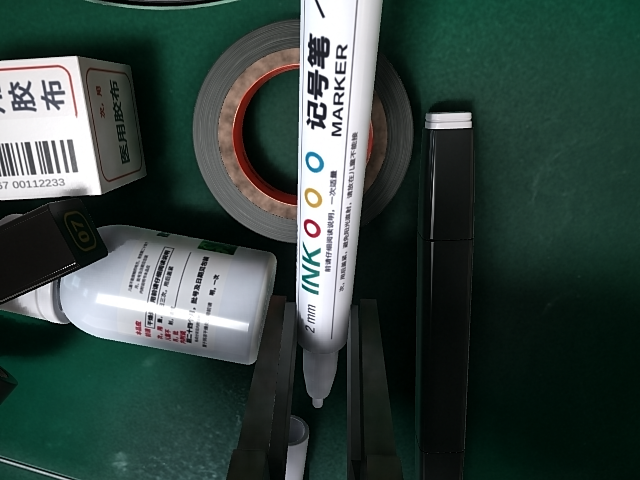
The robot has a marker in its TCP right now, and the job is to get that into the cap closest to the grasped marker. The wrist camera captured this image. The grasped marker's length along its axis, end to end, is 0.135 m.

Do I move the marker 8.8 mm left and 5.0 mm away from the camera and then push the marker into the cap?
Not yet. Tilt the marker's back end 2.8 degrees right and 11.8 degrees away from the camera, pivoting on its leading end. Then make that move, and guide it straight in.

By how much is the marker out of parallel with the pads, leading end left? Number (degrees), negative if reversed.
+0.9
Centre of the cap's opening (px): (287, 429)
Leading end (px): (317, 406)
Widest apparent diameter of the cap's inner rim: 33 px
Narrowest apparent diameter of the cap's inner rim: 25 px
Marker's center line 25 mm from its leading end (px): (320, 352)
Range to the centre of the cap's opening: 18.5 cm
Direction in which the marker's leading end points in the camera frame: [-0.04, 0.81, 0.59]
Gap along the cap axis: 16.2 mm
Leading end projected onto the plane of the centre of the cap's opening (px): (312, 443)
